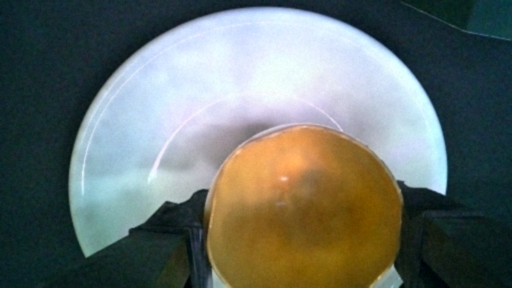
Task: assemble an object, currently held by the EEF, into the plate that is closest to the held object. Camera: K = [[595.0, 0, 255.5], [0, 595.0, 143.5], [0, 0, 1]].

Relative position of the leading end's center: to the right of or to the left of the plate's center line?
Right

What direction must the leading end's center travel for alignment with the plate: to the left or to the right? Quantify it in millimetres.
6.3 mm left

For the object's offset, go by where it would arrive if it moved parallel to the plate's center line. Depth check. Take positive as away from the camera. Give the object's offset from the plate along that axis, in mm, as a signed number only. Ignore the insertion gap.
-1.4

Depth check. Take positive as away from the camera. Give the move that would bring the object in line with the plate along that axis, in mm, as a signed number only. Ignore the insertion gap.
+1.4

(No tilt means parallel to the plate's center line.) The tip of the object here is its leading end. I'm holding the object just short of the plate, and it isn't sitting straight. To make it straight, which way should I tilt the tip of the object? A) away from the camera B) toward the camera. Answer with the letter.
B

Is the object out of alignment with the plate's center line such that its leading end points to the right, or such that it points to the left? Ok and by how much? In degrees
3.2° left
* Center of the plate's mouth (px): [261, 200]
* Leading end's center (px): [283, 189]
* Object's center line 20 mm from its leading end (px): [297, 213]
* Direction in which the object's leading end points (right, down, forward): [-0.12, -0.20, 0.97]
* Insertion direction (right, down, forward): [-0.11, -0.38, 0.92]

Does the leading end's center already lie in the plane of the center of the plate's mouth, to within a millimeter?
Yes
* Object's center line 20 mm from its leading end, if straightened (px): [297, 228]
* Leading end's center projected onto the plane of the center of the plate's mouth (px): [283, 188]
